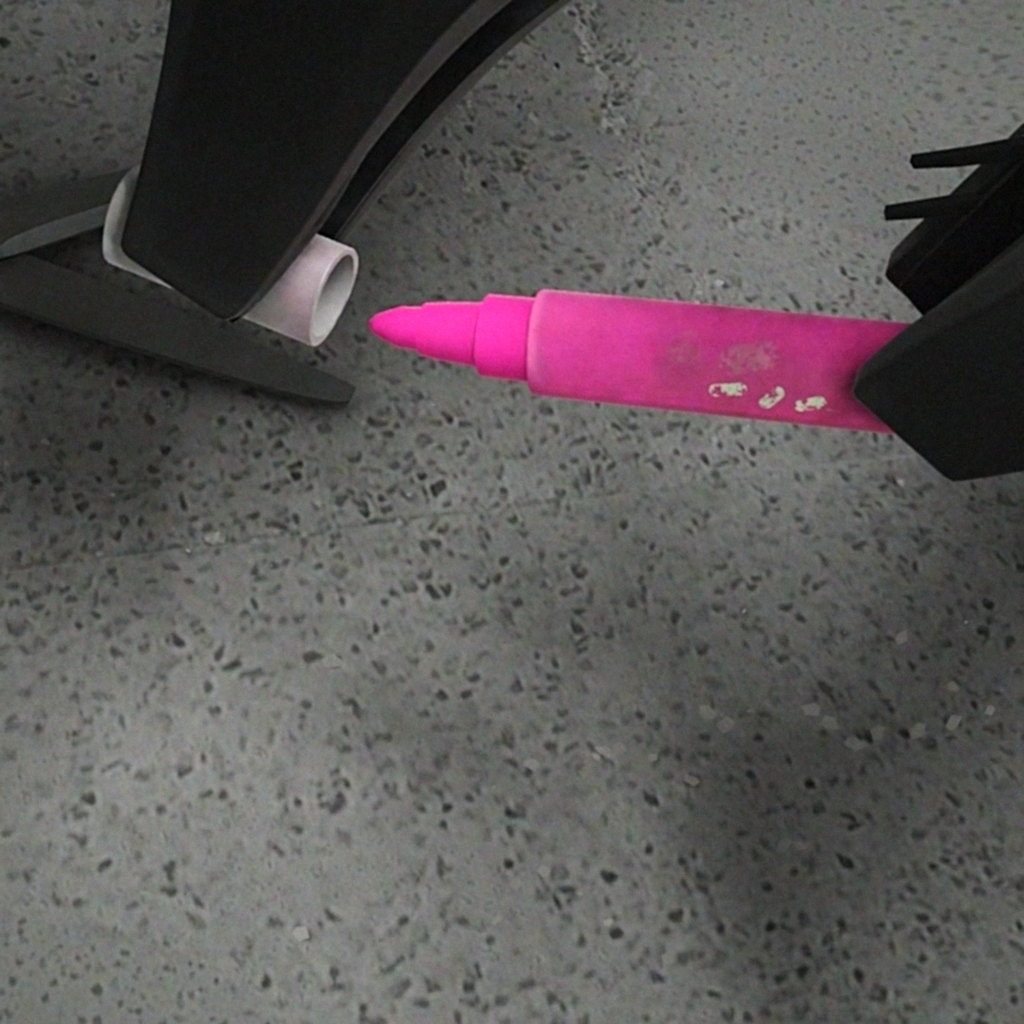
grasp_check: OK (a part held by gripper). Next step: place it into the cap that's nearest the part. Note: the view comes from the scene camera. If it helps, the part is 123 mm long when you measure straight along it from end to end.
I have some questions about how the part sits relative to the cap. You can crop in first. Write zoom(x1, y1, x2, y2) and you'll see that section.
zoom(280, 150, 580, 450)
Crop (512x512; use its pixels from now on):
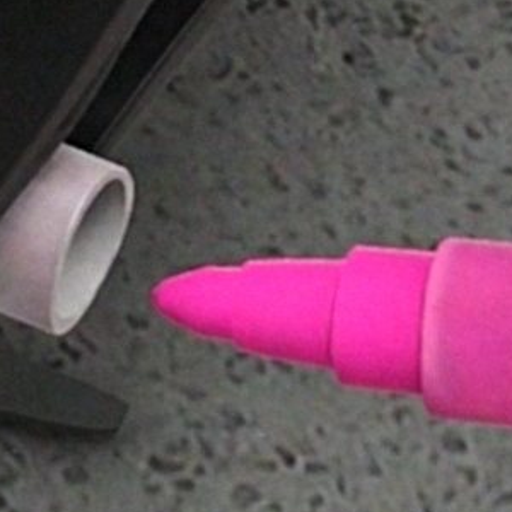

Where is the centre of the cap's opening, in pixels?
[91, 247]

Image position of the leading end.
[153, 296]

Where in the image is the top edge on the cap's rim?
[120, 177]

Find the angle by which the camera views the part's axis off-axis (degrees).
73°

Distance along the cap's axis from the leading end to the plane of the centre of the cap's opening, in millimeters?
6.1 mm

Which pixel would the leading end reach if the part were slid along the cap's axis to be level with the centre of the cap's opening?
[88, 270]

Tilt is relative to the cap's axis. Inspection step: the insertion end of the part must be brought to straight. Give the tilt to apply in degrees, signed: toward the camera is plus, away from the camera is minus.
2°

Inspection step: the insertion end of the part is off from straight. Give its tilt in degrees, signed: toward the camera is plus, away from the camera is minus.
-2°

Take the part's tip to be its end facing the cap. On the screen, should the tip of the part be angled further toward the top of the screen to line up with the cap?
Yes

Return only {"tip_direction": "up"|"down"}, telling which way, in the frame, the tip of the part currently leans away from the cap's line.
{"tip_direction": "down"}

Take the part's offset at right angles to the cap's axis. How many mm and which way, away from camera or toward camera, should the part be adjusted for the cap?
1.5 mm toward the camera.
